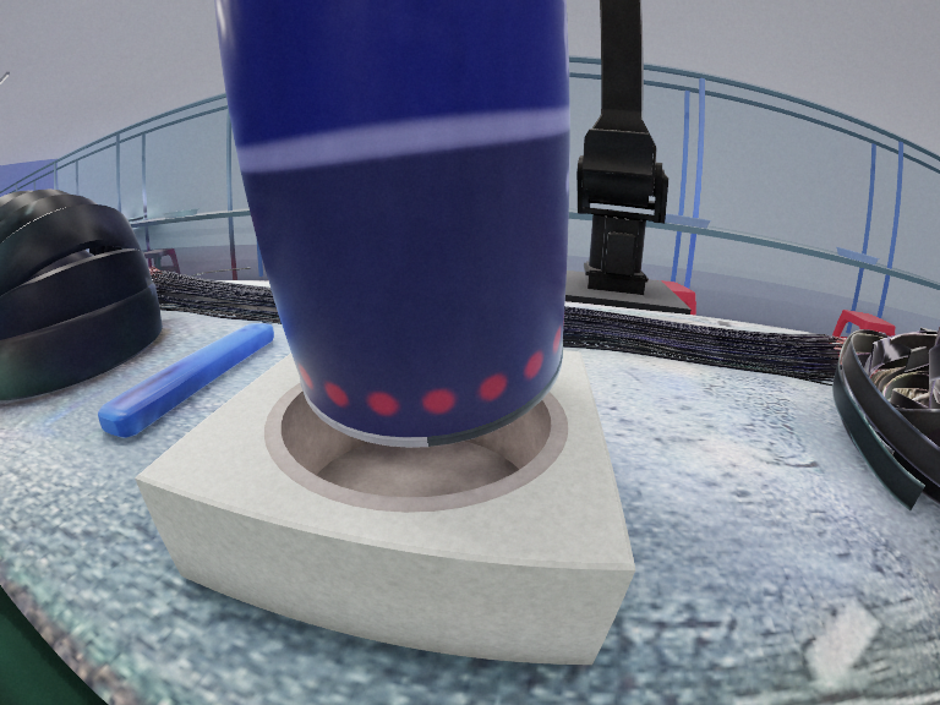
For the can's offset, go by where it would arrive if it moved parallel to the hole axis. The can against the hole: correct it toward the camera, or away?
toward the camera

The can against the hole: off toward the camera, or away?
away

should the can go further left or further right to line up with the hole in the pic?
further left

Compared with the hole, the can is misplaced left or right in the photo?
Right

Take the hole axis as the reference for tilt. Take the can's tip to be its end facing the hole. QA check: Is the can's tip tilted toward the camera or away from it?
The tip is tilted 13° away from the camera.

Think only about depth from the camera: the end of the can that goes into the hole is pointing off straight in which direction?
Away from the camera

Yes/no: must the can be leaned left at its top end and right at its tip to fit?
no
